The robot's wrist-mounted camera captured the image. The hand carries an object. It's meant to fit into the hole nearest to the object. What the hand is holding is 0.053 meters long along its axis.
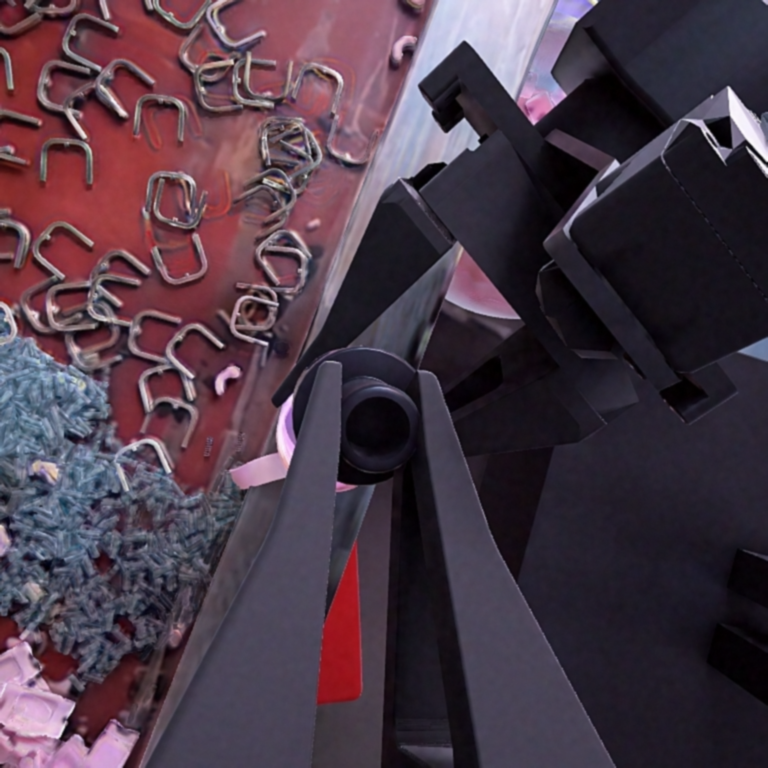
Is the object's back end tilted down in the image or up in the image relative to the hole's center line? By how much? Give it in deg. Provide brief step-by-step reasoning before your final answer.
Leading end at (348, 404)
50 mm back along its center line: (375, 427)
If it were straight, that would be at (376, 422)
The difference has a component of 5.1 px down in the image
At about 6.08 px/mm, that's 5.1 / 6.08 = 0.8 mm
Its back end leans asin(0.8 / 50) = 1° that way, so its leading end points up in the image
Answer: 1° down
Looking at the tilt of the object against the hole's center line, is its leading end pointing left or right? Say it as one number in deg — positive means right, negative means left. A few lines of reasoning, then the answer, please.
Leading end at (348, 404)
50 mm back along its center line: (375, 427)
If it were straight, that would be at (376, 422)
The difference has a component of 0.8 px left
At about 6.04 px/mm, that's 0.8 / 6.04 = 0.1 mm
Its back end leans asin(0.1 / 50) = 0° that way
Answer: 0
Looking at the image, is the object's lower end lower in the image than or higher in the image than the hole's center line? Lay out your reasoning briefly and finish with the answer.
Leading end at (348, 404), hole at (333, 436)
Gap along the axis ≈ 18.5 mm
Pushed straight in, it lands at (342, 400)
Its miss has a component of 35.2 px up in the image
Scale that way ≈ 3.67 px/mm
Offset = 35.2 / 3.67 = 9.6 mm
Answer: higher
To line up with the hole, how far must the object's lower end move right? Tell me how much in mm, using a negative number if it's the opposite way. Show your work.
Leading end at (348, 404), hole at (333, 436)
Gap along the axis ≈ 18.5 mm
Pushed straight in, it lands at (342, 400)
Its miss has a component of 9.1 px right
Scale that way ≈ 3.67 px/mm
Offset = 9.1 / 3.67 = 2.5 mm
Answer: -2.5
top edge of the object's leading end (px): (348, 348)
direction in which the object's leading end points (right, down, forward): [-0.14, -0.04, 0.99]
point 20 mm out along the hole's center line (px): (339, 444)
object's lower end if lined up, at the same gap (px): (338, 444)
